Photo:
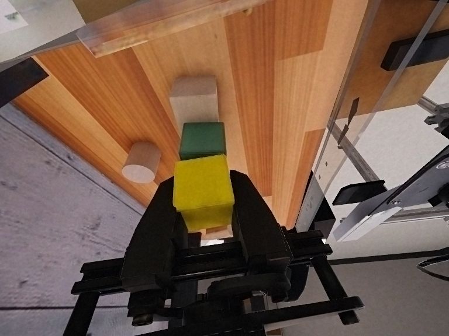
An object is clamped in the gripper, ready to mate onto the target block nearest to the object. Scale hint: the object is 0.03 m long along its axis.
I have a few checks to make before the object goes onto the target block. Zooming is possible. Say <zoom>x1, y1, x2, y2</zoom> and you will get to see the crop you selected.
<zoom>150, 120, 250, 220</zoom>
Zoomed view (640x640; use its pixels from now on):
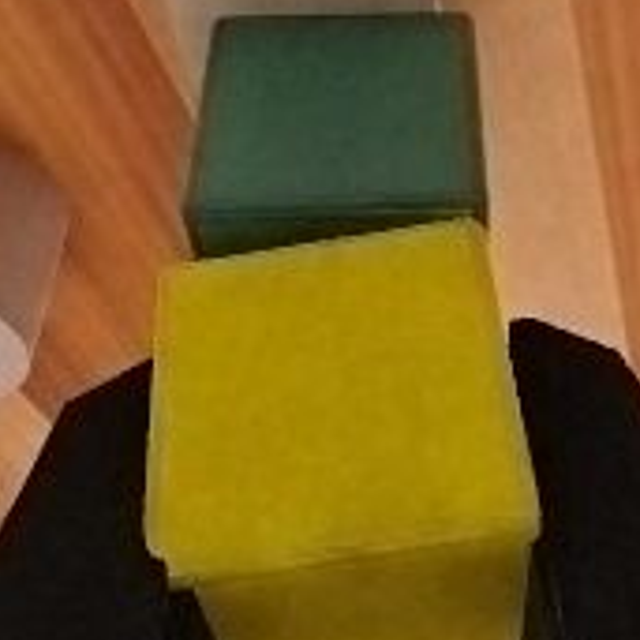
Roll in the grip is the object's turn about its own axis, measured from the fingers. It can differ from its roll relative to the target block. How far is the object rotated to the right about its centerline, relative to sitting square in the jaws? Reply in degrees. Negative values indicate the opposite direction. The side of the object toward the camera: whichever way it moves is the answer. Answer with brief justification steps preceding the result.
Across its leading end, its midline runs from (199, 356) to (492, 308)
Square in the fingers, that would run from (196, 347) to (492, 317)
So it's rolled about 6° to the left
Answer: -6
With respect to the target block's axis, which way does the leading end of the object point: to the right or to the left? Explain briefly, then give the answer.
Leading end at (346, 332)
30 mm back along its center line: (370, 626)
If it were straight, that would be at (335, 629)
The difference has a component of 35.0 px to the right
At about 12.68 px/mm, that's 35.0 / 12.68 = 2.8 mm
Its tail end leans asin(2.8 / 30) = 5° that way, so its leading end points to the left
Answer: Left
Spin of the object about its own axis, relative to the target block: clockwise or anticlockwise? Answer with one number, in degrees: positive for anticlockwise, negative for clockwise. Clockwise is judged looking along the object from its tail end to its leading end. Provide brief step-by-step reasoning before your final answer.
Across its leading end, its midline runs from (199, 356) to (492, 308)
Matched to the target block, that would run from (196, 347) to (492, 317)
So it's rolled about 5° anticlockwise
Answer: 5
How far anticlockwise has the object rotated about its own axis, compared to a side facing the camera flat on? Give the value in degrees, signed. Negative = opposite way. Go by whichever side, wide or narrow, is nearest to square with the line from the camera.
7
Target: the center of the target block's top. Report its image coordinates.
(346, 308)
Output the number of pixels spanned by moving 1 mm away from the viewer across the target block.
6.4
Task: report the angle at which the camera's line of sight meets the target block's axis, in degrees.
50
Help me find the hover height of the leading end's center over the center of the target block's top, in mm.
3.2
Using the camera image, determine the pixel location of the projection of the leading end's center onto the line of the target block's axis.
(345, 334)
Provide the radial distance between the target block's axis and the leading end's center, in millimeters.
0.3
